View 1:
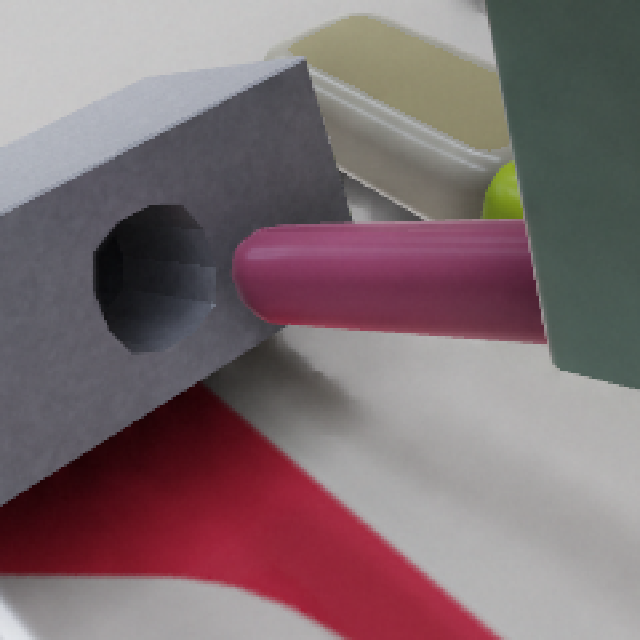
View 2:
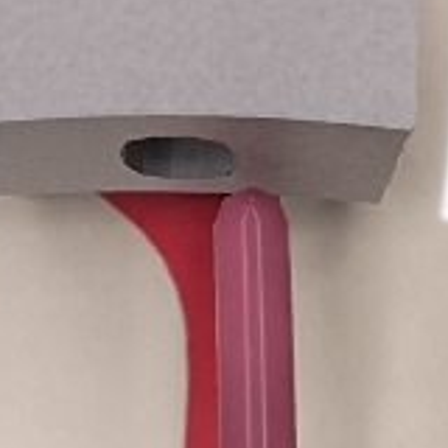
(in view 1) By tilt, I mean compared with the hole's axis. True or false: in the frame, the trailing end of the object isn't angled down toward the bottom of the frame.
True

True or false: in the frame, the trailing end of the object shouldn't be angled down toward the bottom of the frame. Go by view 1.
False

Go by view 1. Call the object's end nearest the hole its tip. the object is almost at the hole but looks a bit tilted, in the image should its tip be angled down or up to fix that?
its tip should be angled up.

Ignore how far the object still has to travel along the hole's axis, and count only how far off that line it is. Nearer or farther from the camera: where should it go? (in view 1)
nearer

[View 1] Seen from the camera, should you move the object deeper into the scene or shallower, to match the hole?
Shallower

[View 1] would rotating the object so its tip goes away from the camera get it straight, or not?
yes

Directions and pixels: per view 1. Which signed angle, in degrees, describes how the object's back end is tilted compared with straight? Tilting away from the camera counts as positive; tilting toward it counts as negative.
+4°

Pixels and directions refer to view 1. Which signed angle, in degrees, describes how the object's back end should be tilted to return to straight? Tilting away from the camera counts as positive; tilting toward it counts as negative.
-4°

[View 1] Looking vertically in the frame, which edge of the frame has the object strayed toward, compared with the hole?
The top edge

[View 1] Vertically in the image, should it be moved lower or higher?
Lower
